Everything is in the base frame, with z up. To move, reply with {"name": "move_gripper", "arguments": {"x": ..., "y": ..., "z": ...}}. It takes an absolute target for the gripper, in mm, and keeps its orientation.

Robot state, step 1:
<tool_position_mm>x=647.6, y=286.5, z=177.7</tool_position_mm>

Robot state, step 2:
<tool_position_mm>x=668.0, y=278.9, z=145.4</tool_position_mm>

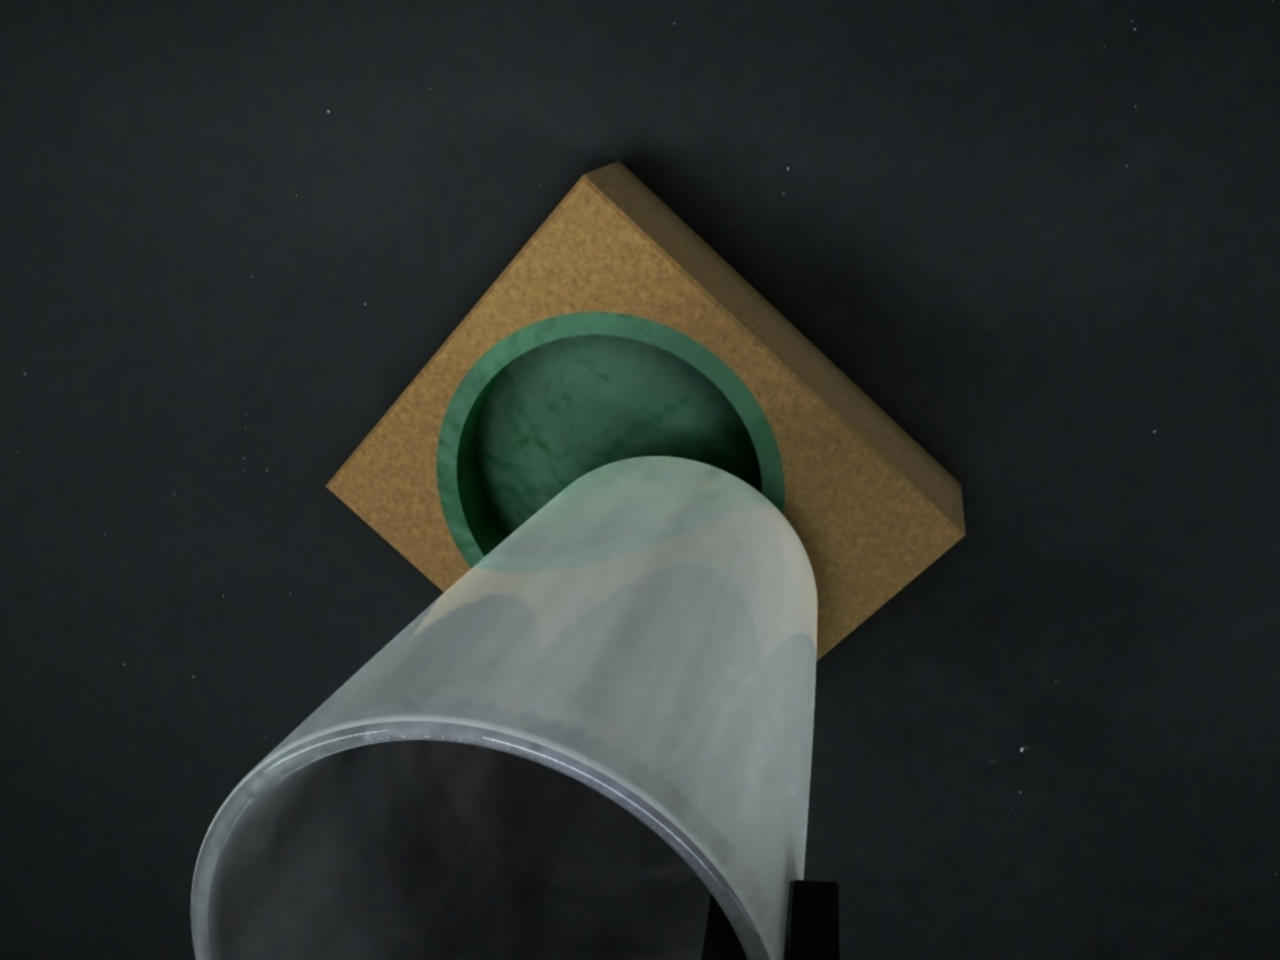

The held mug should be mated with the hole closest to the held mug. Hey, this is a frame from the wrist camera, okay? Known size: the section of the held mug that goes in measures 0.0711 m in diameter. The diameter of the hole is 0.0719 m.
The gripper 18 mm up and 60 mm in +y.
{"name": "move_gripper", "arguments": {"x": 668.0, "y": 338.9, "z": 163.4}}
